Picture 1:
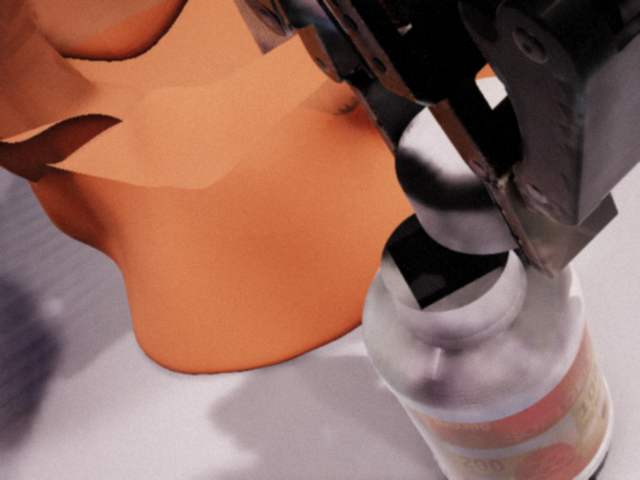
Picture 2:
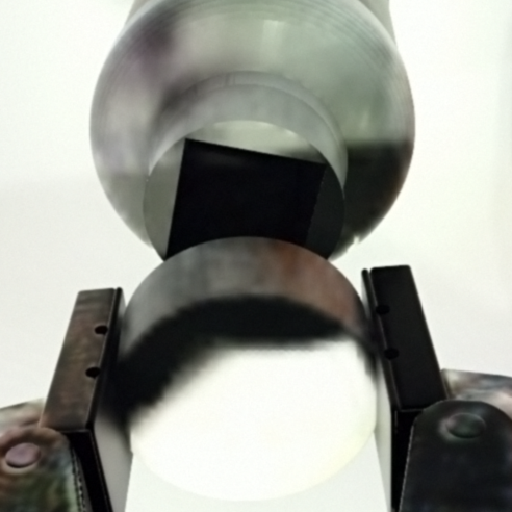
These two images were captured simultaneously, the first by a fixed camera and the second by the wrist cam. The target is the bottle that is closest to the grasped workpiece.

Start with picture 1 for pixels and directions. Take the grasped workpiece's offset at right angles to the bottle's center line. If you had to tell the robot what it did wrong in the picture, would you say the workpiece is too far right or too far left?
I'd say it's too far right.
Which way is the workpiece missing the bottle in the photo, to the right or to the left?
It's missing it to the right.
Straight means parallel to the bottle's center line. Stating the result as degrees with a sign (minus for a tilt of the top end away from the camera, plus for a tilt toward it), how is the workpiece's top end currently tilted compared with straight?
-3°
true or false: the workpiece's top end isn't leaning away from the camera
false
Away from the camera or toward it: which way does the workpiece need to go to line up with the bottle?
toward
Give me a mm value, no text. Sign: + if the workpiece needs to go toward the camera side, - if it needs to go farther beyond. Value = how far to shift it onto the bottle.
7.0
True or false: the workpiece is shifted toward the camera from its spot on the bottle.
False
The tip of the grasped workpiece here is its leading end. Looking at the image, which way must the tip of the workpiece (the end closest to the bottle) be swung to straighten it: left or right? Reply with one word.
left
